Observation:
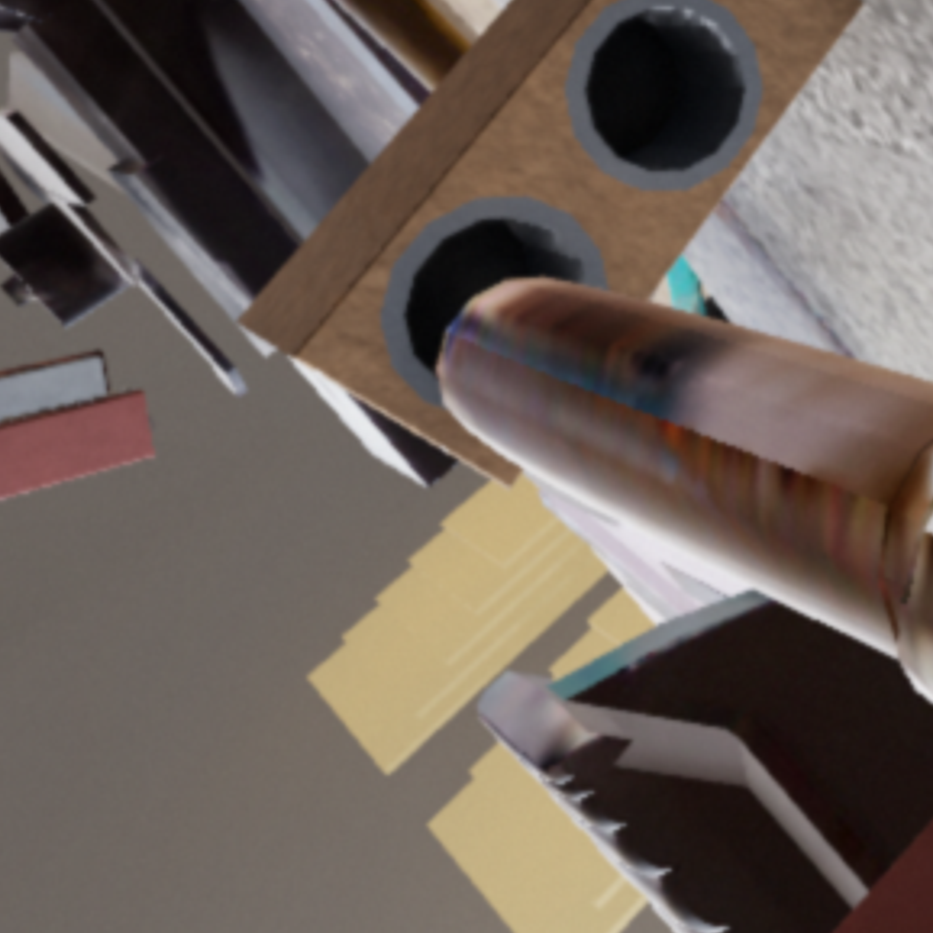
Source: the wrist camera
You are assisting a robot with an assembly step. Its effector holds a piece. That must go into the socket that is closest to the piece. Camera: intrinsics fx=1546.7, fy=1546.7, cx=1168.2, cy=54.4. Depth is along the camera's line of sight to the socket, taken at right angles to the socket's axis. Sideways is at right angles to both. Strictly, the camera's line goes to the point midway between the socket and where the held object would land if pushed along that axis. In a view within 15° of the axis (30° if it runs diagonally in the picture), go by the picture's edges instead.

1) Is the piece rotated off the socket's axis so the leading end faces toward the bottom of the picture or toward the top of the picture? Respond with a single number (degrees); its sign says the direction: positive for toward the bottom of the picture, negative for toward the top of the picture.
0
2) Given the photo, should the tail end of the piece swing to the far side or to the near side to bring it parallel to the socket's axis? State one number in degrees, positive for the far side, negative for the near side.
0
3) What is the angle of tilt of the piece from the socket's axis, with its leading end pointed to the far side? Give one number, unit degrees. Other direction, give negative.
0
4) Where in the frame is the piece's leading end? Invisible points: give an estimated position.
(521, 357)
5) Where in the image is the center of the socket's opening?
(500, 305)
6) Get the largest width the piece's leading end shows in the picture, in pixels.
176
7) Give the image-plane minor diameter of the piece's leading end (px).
151
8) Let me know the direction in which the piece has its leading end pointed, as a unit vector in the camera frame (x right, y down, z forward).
[-0.67, -0.01, 0.74]
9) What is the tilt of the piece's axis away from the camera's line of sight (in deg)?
22
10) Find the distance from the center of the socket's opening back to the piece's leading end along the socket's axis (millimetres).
12.7
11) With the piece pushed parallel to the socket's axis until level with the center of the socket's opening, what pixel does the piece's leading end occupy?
(492, 344)
